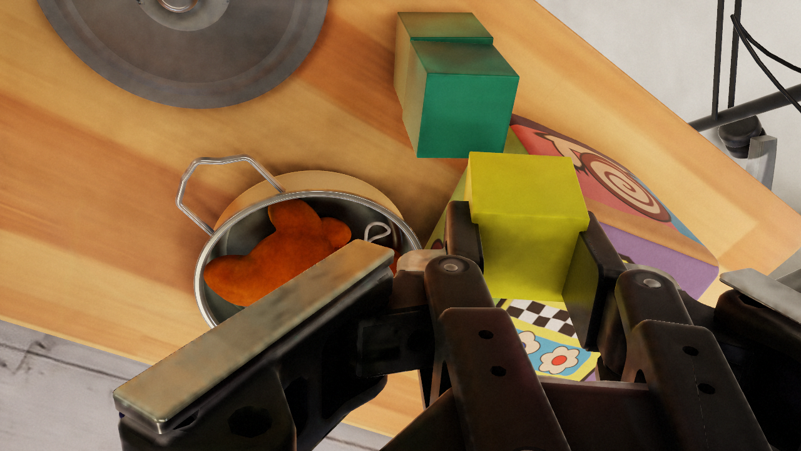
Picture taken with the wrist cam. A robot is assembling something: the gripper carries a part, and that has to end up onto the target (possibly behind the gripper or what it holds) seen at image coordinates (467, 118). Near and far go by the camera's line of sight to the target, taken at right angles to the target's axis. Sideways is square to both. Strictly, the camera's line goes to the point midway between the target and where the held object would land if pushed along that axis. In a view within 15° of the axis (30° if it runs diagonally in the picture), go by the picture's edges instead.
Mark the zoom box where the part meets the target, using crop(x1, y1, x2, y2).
crop(320, 0, 630, 310)
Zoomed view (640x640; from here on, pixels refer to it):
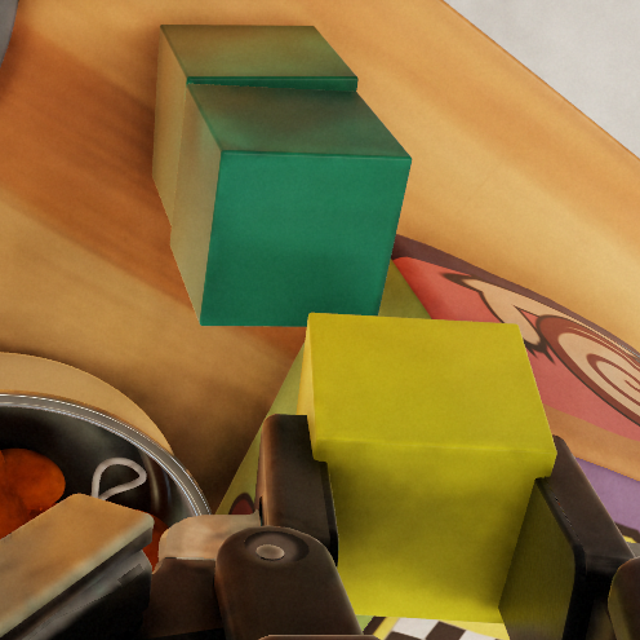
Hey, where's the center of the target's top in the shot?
(303, 245)
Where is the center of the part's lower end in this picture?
(397, 404)
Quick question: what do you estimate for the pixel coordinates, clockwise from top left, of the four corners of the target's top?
(221, 150), (415, 156), (376, 329), (198, 328)
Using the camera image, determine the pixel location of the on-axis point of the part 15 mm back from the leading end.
(407, 470)
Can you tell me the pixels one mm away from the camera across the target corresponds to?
5.7
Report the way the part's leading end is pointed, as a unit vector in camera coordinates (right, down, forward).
[0.06, -0.63, 0.77]
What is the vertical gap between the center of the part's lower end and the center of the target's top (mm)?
25
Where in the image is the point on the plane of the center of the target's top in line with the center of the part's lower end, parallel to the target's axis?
(349, 320)
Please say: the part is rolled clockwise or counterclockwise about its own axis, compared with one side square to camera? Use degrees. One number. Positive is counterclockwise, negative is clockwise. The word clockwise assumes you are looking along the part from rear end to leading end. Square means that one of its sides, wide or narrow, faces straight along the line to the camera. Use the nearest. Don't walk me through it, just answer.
-15
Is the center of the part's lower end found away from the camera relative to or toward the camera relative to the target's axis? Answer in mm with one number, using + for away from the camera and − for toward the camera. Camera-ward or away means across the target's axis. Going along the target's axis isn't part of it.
16
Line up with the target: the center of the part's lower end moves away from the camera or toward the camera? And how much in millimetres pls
16 mm toward
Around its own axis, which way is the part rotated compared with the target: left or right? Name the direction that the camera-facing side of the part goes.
Left
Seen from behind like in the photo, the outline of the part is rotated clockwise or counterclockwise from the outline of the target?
counterclockwise
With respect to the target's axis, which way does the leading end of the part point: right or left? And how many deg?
12 degrees right
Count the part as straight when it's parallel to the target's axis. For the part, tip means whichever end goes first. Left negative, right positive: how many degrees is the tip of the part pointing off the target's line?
12°
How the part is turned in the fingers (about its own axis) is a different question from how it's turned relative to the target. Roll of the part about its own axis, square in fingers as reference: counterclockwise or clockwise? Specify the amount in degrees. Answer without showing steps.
1 degree counterclockwise
